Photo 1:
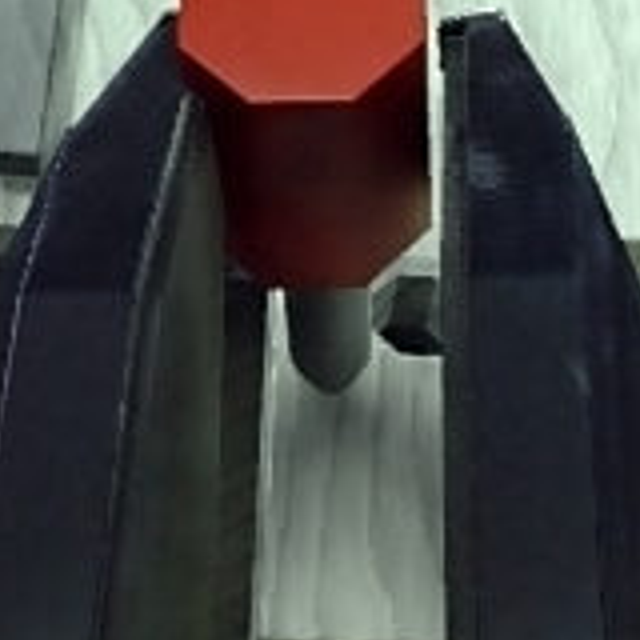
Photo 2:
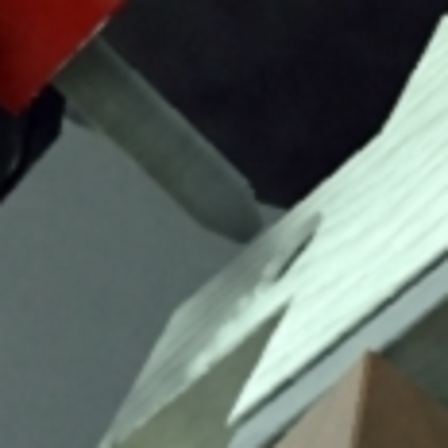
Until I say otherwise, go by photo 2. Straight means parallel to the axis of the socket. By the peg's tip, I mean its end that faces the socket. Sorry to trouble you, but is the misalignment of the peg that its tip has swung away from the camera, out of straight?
No

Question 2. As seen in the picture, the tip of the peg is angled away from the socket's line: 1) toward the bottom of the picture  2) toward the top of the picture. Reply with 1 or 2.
1

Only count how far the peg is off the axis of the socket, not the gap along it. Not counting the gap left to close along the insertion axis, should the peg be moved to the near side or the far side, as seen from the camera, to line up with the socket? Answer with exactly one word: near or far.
near

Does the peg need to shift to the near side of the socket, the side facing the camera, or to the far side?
near

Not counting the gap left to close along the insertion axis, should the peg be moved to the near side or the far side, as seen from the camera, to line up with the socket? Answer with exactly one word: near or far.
near
